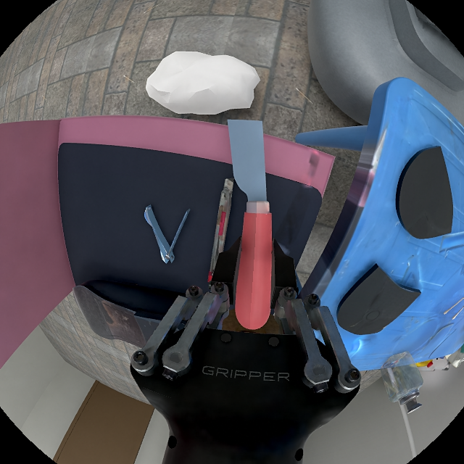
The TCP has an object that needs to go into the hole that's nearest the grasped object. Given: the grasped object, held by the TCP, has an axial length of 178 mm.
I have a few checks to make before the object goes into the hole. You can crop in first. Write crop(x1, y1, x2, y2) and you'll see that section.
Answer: crop(220, 220, 360, 360)
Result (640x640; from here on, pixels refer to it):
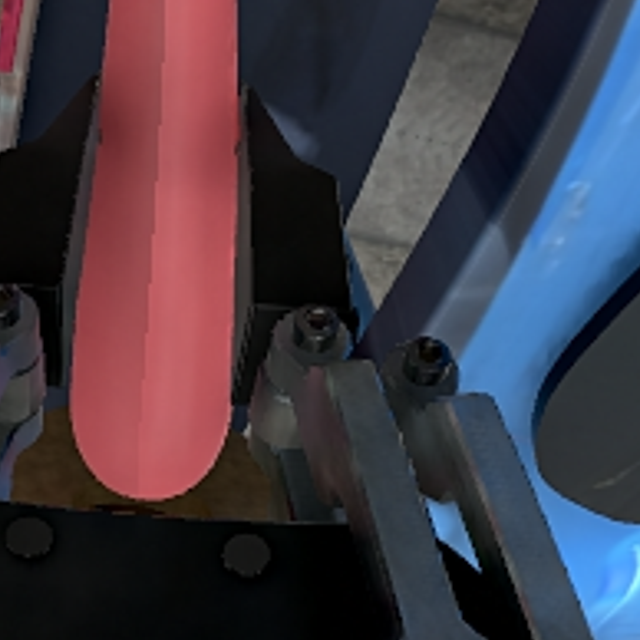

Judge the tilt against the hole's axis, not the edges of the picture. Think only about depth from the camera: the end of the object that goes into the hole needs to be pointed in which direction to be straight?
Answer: Away from the camera
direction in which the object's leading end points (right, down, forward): [0.01, 0.98, 0.20]
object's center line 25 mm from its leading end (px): [150, 382]
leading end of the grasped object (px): [145, 482]
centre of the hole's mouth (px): [144, 518]
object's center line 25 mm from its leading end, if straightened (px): [169, 400]

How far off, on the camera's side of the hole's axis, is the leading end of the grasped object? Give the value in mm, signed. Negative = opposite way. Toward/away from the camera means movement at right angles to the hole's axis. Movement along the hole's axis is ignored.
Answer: -1.9
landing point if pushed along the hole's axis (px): [137, 509]
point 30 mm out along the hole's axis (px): [172, 425]
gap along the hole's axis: 9.5 mm

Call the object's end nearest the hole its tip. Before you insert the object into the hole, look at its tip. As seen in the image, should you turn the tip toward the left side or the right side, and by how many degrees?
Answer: The left side, 10 degrees

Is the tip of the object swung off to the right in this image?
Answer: Yes.
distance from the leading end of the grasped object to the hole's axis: 2.7 mm
